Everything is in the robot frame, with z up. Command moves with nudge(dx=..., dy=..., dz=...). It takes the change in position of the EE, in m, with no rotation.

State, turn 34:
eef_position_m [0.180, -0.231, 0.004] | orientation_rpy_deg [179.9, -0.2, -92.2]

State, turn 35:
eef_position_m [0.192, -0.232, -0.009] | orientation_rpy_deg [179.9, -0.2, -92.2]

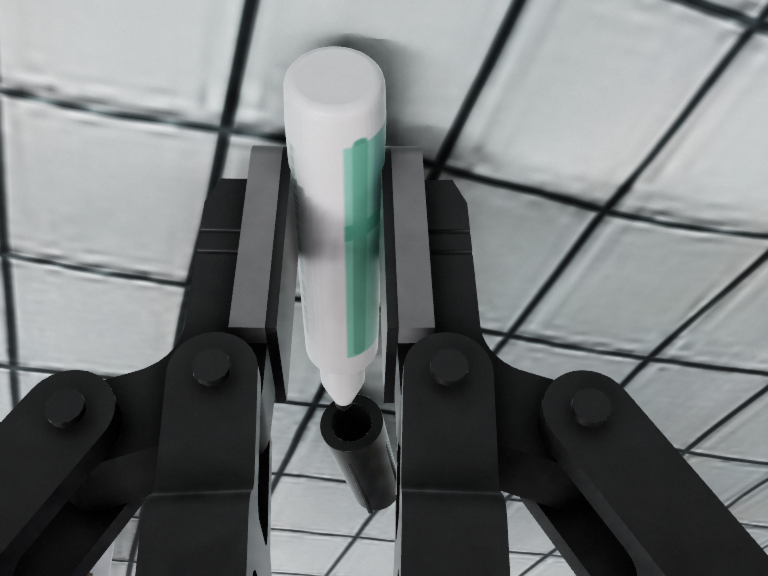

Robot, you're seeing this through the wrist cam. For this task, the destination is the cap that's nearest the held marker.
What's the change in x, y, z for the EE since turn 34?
[0.012, -0.001, -0.013]
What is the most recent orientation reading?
[179.9, -0.2, -92.2]
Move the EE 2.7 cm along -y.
nudge(dx=0.000, dy=-0.027, dz=0.000)
